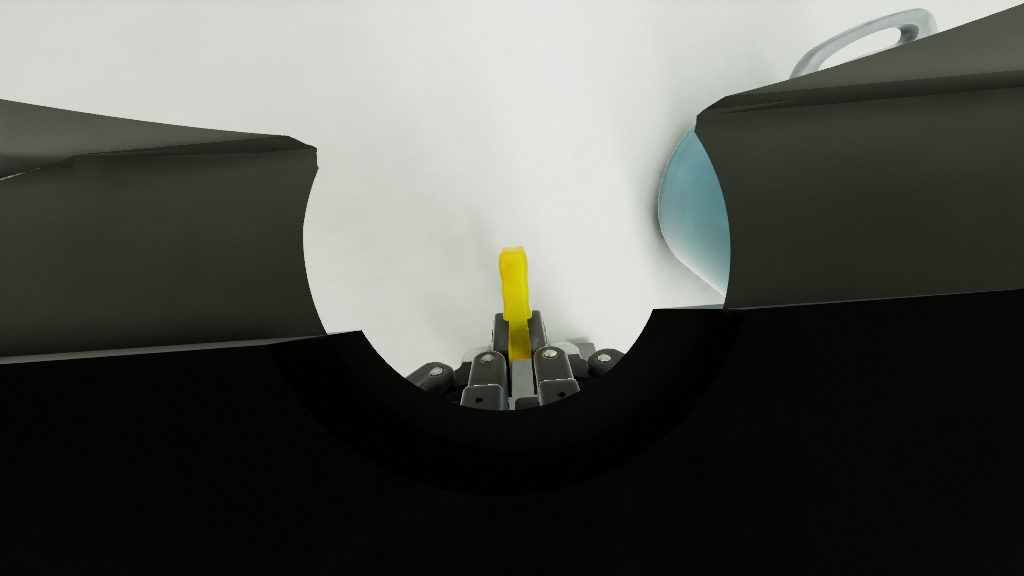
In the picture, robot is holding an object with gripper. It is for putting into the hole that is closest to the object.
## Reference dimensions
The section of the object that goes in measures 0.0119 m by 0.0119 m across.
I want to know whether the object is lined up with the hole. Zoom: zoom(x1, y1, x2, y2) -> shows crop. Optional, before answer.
zoom(370, 200, 620, 450)
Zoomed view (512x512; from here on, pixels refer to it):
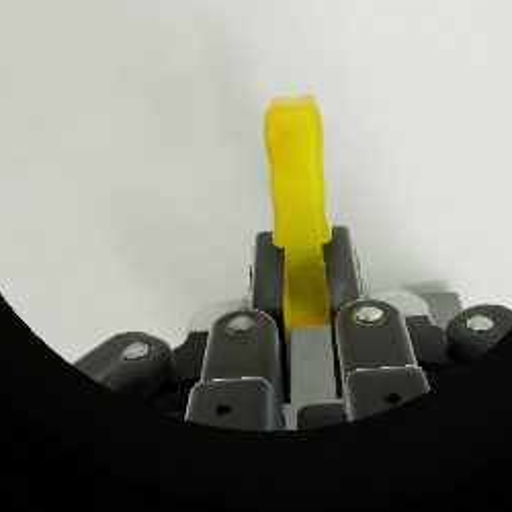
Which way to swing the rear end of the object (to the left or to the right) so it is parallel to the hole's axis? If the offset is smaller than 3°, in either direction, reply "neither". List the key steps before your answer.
Leading end at (309, 317)
50 mm back along its center line: (293, 115)
If it were straight, that would be at (291, 116)
The difference has a component of 1.6 px to the right
At about 4.79 px/mm, that's 1.6 / 4.79 = 0.3 mm
Its rear end leans asin(0.3 / 50) = 0° that way
Answer: neither
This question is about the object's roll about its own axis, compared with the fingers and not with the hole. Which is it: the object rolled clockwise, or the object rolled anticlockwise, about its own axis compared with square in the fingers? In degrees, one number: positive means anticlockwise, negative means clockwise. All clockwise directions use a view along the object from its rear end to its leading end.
-3
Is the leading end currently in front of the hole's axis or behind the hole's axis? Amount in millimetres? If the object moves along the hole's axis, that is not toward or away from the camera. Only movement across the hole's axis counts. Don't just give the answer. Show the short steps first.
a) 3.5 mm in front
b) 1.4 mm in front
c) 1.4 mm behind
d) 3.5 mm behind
Leading end at (309, 317), hole at (328, 424)
Gap along the axis ≈ 34.5 mm
Pushed straight in, it lands at (319, 434)
Its miss has a component of 9.5 px toward the viewer
Scale that way ≈ 2.7 px/mm
Offset = 9.5 / 2.7 = 3.5 mm
Answer: a
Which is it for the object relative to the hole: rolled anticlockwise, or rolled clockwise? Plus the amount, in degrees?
Clockwise, 1°
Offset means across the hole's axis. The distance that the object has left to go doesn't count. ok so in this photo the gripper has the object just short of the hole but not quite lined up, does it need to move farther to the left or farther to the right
farther to the right
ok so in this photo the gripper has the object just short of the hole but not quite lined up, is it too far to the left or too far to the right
too far to the left
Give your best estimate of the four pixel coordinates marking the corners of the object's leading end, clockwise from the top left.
(287, 306), (332, 304), (332, 330), (284, 332)
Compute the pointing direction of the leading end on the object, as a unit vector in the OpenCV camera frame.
[0.08, 0.91, 0.40]
